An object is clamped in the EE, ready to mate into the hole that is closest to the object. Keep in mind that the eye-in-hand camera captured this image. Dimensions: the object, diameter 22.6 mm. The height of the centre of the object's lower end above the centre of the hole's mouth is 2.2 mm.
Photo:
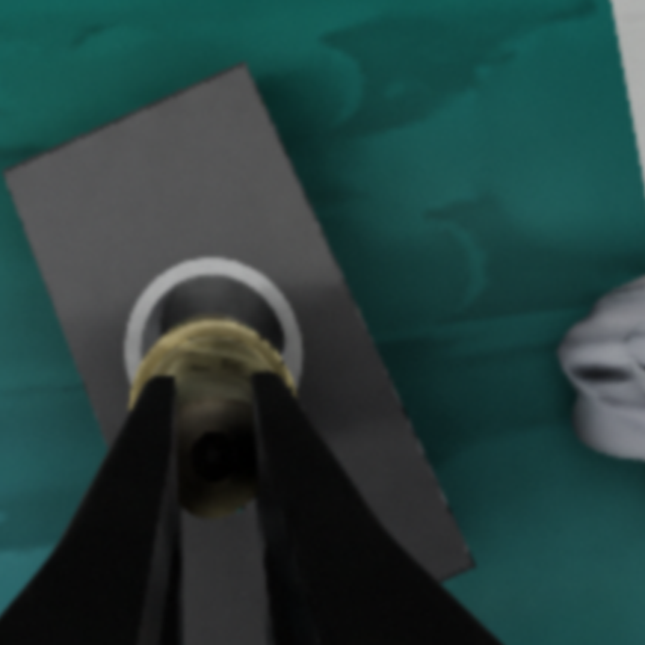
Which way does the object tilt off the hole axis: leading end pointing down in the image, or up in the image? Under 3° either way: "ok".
ok
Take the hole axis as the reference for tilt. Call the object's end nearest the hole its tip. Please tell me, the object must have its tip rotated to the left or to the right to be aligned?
To the right.
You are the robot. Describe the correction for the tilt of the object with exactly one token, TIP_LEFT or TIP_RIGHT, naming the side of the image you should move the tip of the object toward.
TIP_RIGHT
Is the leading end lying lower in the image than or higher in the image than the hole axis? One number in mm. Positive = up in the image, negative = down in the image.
-4.0
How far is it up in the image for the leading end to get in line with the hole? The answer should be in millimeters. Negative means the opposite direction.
+4.0
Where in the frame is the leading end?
(212, 380)
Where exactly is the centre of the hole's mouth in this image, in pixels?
(212, 350)
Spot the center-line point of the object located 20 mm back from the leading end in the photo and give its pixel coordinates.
(213, 410)
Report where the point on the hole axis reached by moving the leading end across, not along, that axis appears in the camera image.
(211, 353)
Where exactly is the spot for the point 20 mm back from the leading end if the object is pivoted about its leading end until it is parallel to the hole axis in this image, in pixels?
(200, 412)
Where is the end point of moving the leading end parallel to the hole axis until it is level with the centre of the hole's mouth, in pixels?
(213, 377)
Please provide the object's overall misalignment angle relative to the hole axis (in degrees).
5
